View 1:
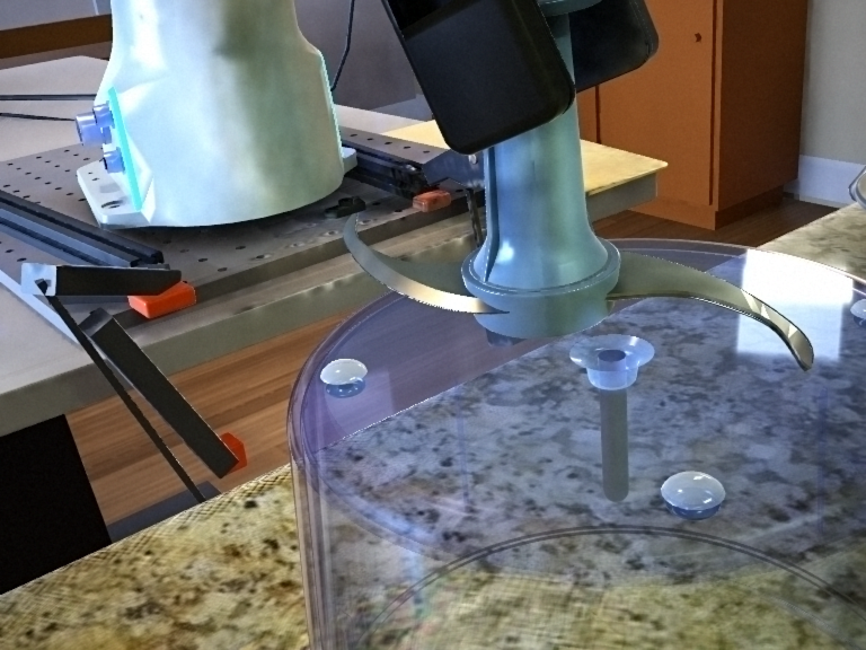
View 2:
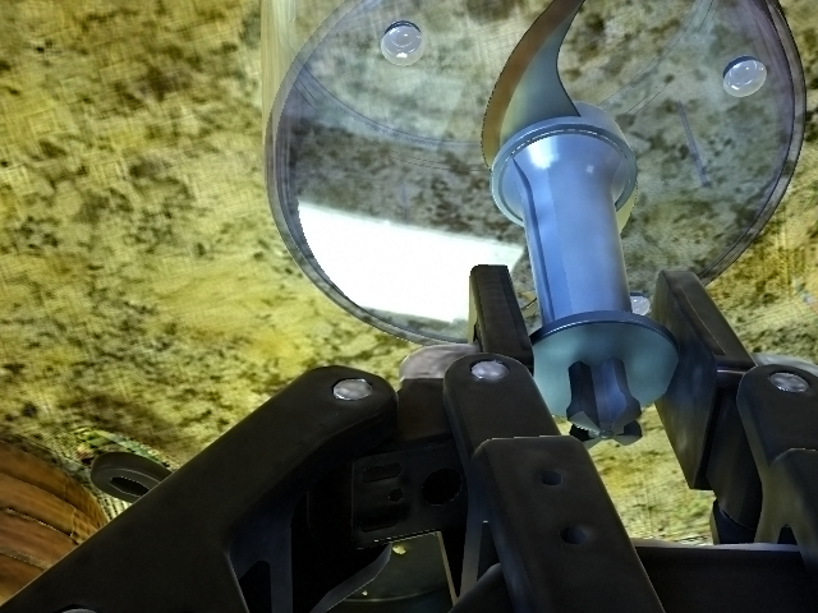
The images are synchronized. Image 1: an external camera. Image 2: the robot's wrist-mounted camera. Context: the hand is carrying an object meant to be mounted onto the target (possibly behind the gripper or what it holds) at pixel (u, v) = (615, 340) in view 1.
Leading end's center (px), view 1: (543, 306)
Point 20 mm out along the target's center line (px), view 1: (613, 233)
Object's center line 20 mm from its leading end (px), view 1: (536, 205)
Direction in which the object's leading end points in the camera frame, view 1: [0.11, 0.88, 0.45]
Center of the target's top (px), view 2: (535, 199)
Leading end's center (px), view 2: (558, 151)
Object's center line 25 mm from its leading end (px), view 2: (572, 237)
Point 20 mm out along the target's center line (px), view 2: (549, 264)
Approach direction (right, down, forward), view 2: [-0.05, -0.74, 0.67]
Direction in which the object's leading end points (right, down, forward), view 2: [0.00, -0.75, 0.66]
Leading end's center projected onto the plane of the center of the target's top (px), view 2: (556, 142)
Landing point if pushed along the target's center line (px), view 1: (544, 321)

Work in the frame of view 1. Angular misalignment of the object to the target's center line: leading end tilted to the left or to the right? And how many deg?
1° right

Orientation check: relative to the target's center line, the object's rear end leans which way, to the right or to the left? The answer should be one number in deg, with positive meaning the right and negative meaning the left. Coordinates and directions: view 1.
-1

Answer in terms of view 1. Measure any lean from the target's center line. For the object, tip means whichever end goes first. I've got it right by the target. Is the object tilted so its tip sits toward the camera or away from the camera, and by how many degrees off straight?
Tip away from the camera, 3°

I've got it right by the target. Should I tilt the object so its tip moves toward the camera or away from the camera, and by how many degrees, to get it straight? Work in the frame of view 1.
Tip toward the camera, 3°

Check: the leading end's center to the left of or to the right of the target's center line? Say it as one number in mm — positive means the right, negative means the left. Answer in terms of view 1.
-12.7

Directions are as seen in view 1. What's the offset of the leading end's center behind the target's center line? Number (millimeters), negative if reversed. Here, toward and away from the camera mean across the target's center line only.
9.3

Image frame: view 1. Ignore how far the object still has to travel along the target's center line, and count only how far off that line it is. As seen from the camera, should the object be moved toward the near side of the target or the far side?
near

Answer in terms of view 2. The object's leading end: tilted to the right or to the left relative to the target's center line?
Right
